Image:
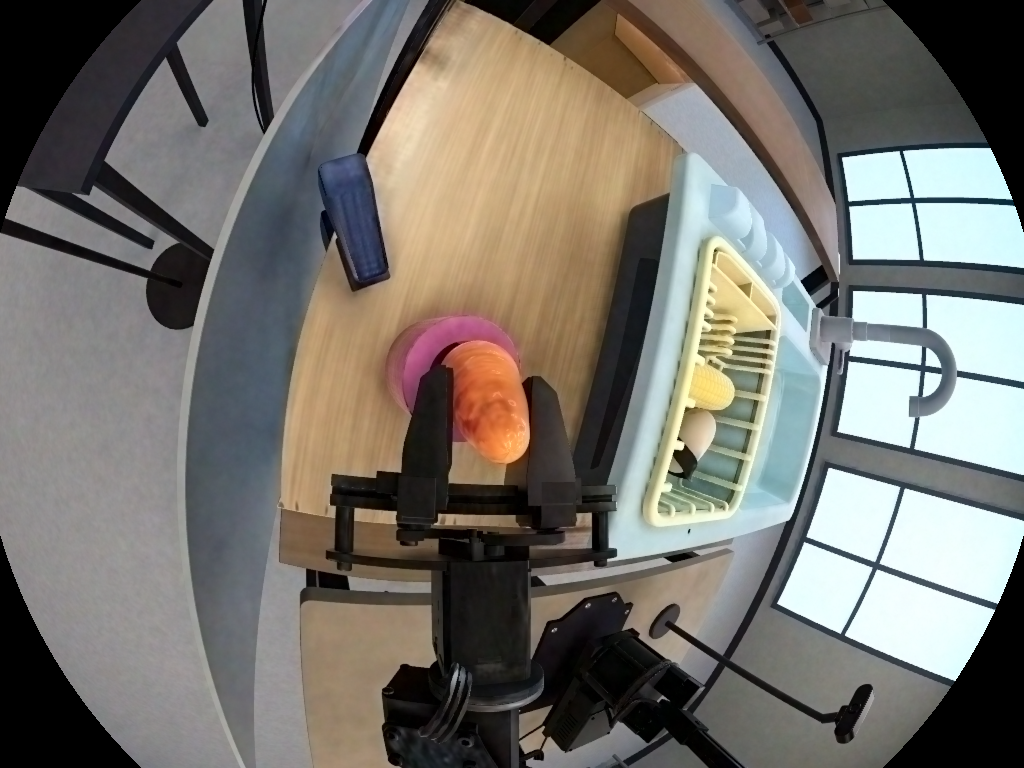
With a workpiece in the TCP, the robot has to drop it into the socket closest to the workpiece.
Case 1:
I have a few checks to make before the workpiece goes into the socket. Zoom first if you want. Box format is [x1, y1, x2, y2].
[350, 240, 600, 490]
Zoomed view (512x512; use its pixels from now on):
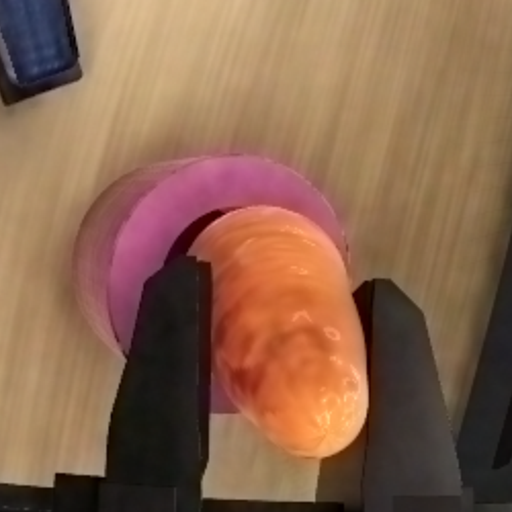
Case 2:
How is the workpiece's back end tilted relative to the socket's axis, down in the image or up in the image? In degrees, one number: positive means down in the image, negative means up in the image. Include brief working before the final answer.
Leading end at x=257, y=279
50 mm back along its center line: x=312, y=402
If it were straight, that would be at x=391, y=318
The difference has a component of 103.4 px down in the image
At about 7.0 px/mm, that's 103.4 / 7.0 = 14.8 mm
Its back end leans asin(14.8 / 50) = 17° that way, so its leading end points up in the image
Final answer: 17
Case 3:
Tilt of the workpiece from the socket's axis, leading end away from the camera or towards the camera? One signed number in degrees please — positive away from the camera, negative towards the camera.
8
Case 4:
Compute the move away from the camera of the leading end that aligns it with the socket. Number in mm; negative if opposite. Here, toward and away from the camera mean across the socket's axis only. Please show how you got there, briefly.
Leading end at x=257, y=279, socket at x=237, y=286
Gap along the axis ≈ 17.1 mm
Pushed straight in, it lands at x=228, y=271
Its miss has a component of 13.0 px towards the camera
Scale that way ≈ 4.16 px/mm
Offset = 13.0 / 4.16 = 3.1 mm
Final answer: 3.1
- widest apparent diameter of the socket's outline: 160 px
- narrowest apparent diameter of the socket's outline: 147 px
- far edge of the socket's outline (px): x=305, y=307
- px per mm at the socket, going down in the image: 4.5
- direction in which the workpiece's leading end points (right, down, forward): [-0.24, -0.37, 0.90]
